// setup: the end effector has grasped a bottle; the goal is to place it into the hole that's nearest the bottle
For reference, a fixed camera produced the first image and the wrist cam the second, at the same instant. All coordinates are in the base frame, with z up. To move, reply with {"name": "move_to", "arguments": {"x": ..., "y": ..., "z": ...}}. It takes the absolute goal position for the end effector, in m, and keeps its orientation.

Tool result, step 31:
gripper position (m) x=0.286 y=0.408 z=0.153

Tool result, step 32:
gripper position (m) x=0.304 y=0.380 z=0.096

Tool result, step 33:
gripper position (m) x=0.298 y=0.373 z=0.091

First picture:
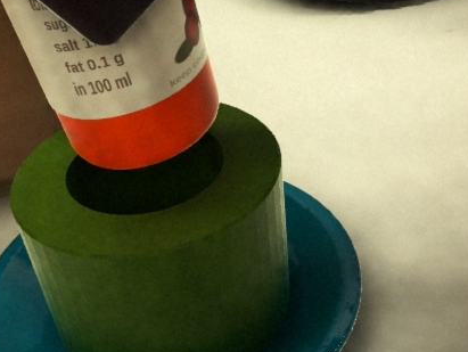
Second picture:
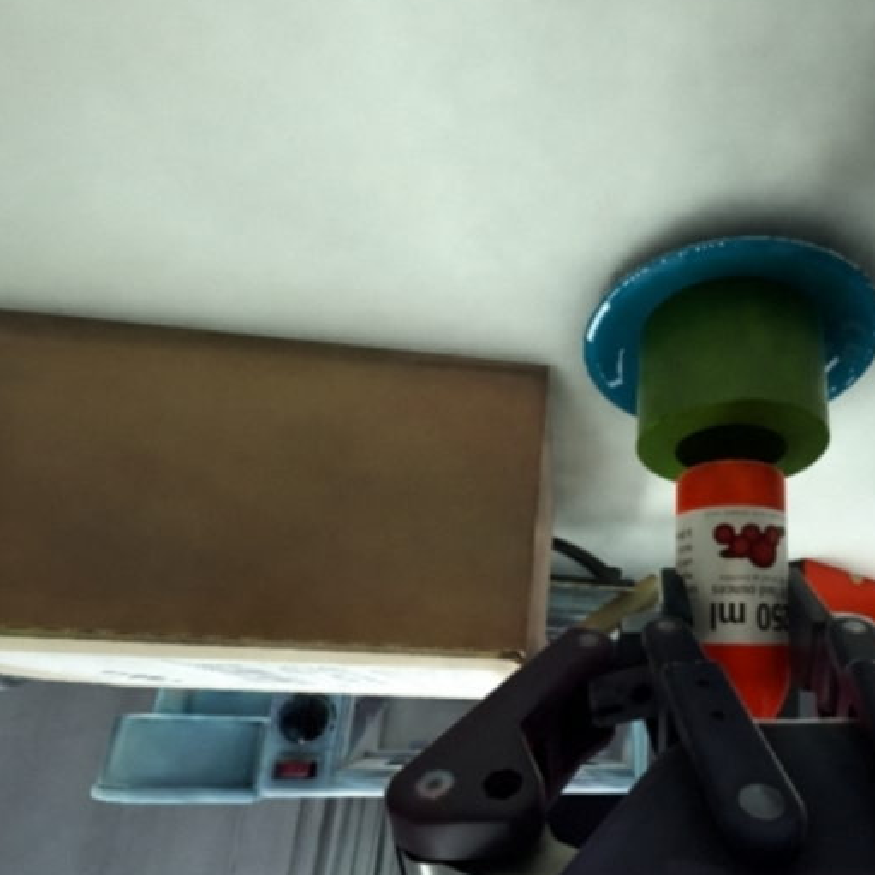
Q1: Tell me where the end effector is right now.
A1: x=0.298 y=0.373 z=0.091
